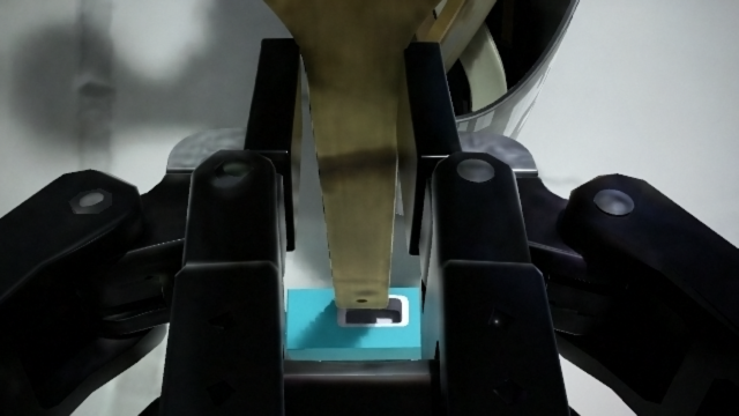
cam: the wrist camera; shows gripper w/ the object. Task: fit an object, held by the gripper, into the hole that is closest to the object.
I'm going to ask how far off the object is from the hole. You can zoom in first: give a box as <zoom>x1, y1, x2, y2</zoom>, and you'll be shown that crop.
<zoom>290, 210, 430, 350</zoom>
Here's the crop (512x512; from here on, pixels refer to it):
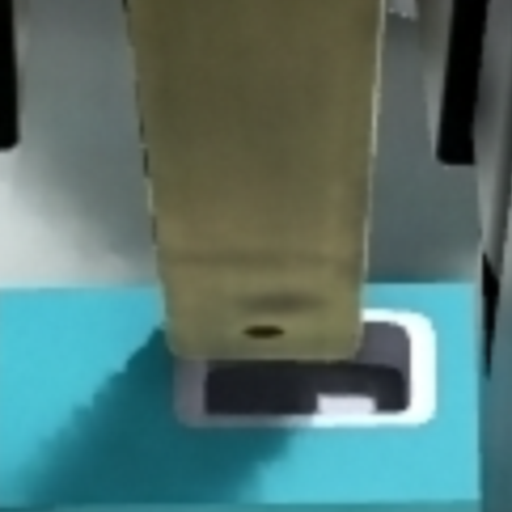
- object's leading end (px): x=264, y=329
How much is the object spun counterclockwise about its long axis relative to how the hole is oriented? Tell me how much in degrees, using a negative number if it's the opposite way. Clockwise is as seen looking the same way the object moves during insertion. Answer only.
-1
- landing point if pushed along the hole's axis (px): x=264, y=335
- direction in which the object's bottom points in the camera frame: [0.00, 0.38, 0.93]
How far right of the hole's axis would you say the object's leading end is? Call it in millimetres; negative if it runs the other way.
-4.7
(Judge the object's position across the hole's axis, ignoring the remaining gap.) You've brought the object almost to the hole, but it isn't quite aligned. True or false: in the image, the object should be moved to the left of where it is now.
False
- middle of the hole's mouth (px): x=304, y=366
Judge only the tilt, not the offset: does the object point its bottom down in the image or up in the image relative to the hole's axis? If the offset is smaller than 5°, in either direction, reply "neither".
neither
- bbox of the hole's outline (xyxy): [196, 319, 412, 416]
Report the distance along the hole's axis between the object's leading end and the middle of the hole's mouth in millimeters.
Can't tell exactly from nearly end-on: about 0 to 18 mm. A side view would settle it.
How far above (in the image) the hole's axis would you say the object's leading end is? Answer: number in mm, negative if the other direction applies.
3.8
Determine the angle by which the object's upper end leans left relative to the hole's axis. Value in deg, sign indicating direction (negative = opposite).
-1
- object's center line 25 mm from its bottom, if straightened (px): x=260, y=272
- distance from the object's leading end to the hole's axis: 6.1 mm
